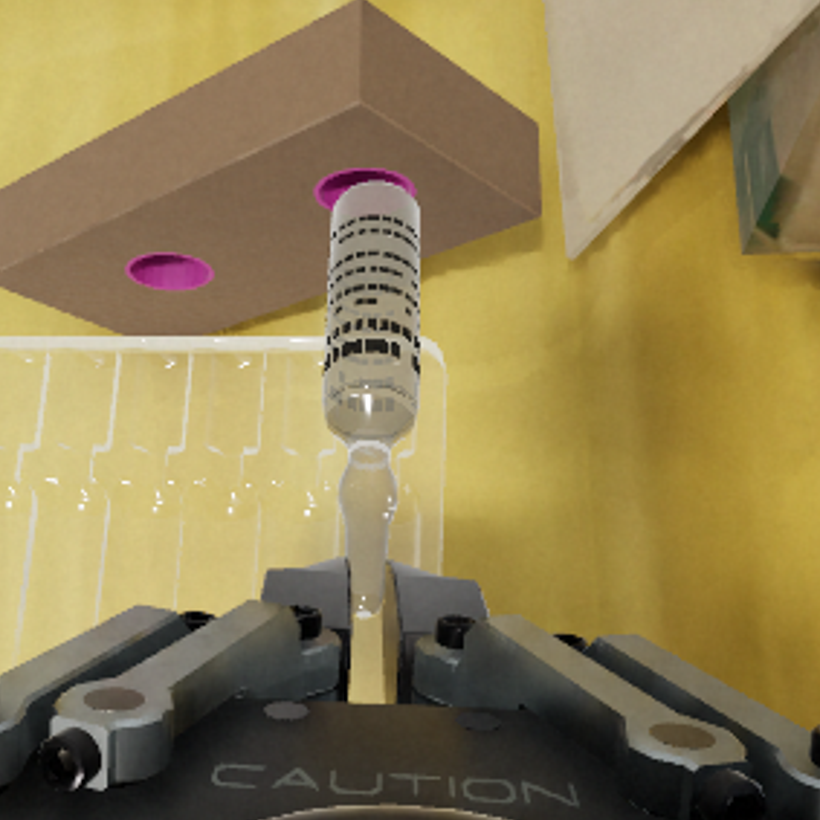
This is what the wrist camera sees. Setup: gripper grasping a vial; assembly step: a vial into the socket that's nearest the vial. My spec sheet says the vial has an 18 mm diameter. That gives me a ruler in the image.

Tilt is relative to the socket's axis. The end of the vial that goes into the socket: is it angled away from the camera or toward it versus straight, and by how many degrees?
Away from the camera, 18°
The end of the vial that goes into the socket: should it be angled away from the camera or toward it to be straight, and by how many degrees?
Toward the camera, 18°
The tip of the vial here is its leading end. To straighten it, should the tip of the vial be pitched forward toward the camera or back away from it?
The tip should be pitched forward toward the camera.
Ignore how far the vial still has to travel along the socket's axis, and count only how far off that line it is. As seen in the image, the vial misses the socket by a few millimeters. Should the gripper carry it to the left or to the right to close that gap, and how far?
To the left, 2.3 mm
